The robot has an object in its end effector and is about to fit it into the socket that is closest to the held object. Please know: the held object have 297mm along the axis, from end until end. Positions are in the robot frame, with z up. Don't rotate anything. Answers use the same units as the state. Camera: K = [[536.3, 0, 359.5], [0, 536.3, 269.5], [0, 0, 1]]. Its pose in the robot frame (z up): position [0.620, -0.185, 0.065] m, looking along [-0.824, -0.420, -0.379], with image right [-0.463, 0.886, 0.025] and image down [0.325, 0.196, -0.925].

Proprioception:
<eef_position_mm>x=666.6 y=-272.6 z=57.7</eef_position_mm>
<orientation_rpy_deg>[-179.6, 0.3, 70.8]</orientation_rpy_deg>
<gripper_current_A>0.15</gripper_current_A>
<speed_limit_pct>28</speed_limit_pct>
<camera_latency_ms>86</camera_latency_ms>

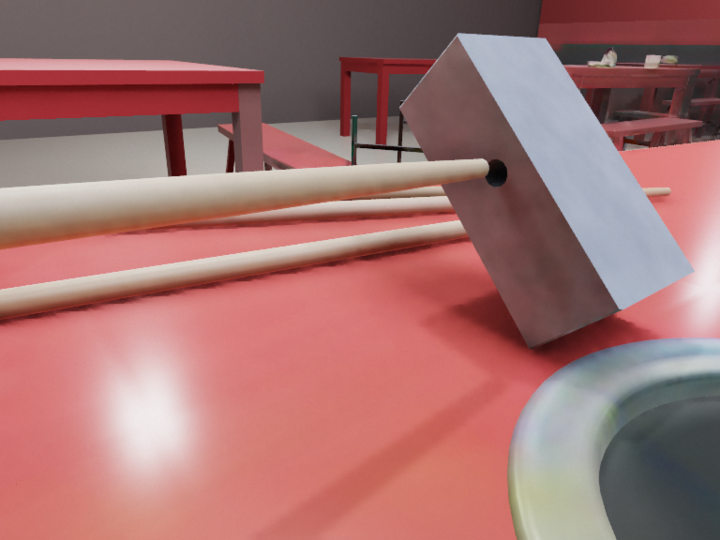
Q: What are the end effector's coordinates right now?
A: x=666.6 y=-272.6 z=57.7
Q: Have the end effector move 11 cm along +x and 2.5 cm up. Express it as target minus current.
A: x=110.0 y=0.0 z=25.0
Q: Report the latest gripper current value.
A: 0.15 A
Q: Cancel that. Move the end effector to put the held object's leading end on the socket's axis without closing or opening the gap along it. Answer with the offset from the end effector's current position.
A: x=-0.2 y=-0.5 z=-1.9
